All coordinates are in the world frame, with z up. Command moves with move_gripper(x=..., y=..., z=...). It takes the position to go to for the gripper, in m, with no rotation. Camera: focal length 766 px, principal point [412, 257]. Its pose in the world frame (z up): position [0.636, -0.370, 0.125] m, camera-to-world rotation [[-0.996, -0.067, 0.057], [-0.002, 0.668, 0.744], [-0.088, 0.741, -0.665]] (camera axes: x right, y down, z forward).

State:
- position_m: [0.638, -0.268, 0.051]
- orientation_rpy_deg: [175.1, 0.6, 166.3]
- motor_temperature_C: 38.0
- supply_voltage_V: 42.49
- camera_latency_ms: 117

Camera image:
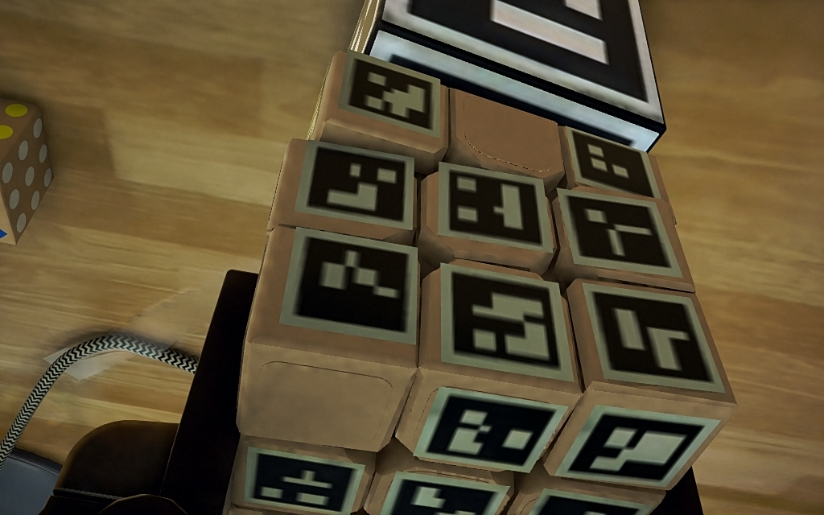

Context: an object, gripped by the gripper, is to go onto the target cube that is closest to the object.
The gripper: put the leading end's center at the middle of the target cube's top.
move_gripper(x=0.635, y=-0.264, z=0.037)

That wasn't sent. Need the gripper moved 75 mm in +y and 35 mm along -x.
move_gripper(x=0.603, y=-0.193, z=0.051)
